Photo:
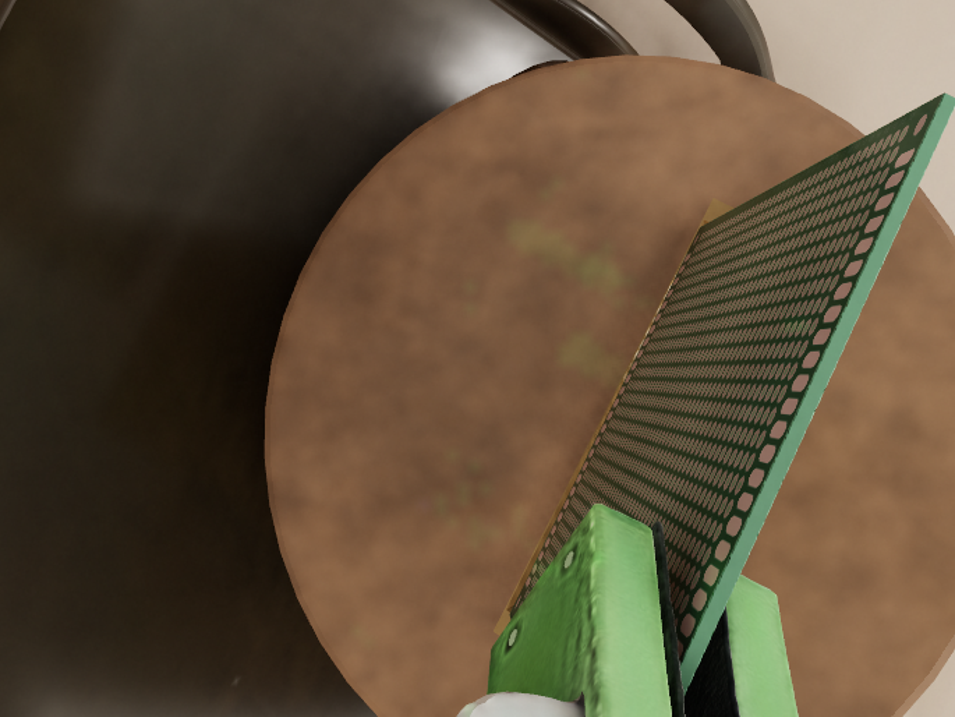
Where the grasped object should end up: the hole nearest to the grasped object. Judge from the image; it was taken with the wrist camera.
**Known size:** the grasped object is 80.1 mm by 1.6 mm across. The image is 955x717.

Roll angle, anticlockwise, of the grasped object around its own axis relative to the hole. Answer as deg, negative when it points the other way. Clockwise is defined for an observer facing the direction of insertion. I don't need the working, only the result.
1
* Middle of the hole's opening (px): (617, 417)
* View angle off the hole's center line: 9°
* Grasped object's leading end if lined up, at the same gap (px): (612, 416)
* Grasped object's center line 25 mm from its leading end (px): (631, 421)
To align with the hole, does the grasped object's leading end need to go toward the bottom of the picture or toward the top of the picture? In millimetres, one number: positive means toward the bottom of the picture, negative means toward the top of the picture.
0.0
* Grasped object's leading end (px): (611, 416)
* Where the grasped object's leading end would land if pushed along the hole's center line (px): (616, 417)
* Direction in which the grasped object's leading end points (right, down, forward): [-0.11, 0.15, 0.98]
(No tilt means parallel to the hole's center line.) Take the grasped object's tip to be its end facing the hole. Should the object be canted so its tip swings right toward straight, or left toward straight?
Right
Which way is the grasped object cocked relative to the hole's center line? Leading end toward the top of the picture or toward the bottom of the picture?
Up
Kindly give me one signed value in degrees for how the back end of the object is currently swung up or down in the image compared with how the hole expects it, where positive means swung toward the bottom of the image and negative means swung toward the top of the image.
+3°
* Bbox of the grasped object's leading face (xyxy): [509, 227, 706, 618]
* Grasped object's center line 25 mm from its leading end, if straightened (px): (586, 413)
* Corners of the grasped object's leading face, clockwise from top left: (699, 227), (706, 231), (516, 618), (509, 614)
